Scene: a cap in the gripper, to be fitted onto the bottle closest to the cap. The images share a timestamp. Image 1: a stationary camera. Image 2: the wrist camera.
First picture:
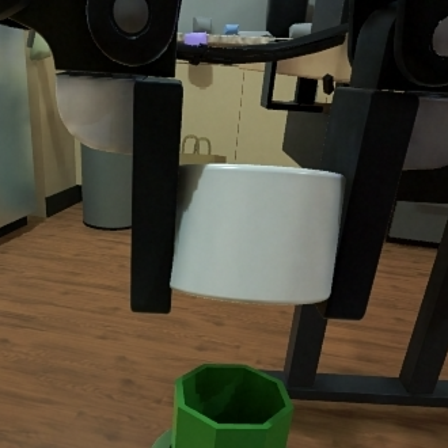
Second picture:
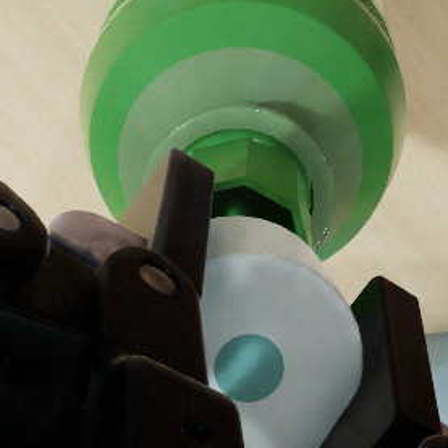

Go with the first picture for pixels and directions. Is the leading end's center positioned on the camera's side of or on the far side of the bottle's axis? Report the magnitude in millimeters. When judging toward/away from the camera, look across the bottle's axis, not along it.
0.3 mm to the far side

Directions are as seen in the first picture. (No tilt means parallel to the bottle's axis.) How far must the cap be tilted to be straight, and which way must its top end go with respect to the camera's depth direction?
13.2 degrees, top end toward the camera

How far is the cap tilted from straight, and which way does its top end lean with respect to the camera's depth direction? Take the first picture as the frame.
13.2 degrees, top end away from the camera

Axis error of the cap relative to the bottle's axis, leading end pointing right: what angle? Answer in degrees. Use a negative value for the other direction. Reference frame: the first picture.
+1.8

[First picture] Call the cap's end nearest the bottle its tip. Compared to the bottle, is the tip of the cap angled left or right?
Right.

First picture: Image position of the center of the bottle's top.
[232, 393]

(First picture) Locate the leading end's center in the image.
[245, 289]

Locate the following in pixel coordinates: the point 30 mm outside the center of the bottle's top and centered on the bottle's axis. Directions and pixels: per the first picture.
[250, 251]

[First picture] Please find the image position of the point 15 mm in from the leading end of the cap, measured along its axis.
[253, 205]

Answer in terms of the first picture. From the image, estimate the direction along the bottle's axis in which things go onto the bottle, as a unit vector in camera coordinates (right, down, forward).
[-0.05, 0.88, 0.47]

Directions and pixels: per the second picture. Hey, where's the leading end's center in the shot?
[231, 317]

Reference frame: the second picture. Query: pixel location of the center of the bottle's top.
[234, 247]

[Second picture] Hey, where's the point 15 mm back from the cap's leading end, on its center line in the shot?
[244, 353]

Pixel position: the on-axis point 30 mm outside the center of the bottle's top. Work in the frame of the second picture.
[229, 345]

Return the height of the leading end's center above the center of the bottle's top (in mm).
22.7

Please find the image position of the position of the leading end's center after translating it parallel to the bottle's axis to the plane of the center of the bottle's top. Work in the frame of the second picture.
[236, 246]

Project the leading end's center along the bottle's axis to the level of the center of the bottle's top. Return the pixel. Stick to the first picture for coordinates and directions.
[232, 392]
